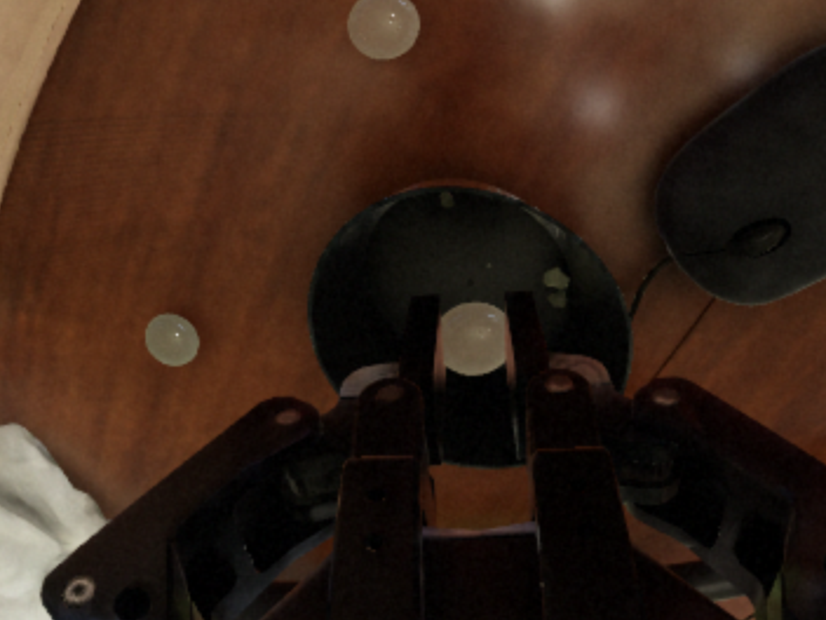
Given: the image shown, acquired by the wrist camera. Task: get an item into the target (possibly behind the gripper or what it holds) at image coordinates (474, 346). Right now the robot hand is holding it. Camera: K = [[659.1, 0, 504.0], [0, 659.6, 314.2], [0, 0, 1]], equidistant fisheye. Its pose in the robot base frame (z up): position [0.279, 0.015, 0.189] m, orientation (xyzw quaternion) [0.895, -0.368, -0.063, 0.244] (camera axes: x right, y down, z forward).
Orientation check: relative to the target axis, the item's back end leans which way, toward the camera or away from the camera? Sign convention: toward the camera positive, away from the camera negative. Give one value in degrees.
-6
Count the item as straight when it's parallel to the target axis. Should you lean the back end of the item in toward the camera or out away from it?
toward
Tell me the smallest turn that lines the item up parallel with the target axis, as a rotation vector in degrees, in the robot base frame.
[-4, 4, 0]
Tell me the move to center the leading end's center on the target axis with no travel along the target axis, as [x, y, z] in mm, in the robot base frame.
[-6.8, -7.4, 0.0]
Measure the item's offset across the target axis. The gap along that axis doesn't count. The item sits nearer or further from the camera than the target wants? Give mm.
Nearer, 10 mm.
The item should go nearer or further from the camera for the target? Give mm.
Further, 10 mm.
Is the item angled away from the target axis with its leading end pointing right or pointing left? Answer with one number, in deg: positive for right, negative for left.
0
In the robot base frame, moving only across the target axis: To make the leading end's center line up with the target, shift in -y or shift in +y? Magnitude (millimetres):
7 mm -y
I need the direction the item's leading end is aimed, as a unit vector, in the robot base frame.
[0.07, 0.08, -0.99]
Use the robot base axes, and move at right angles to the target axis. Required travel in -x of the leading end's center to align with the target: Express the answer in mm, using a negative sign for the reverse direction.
7
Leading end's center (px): (473, 329)
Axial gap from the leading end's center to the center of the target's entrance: 8 mm
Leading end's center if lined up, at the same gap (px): (475, 363)
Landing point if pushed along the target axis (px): (472, 313)
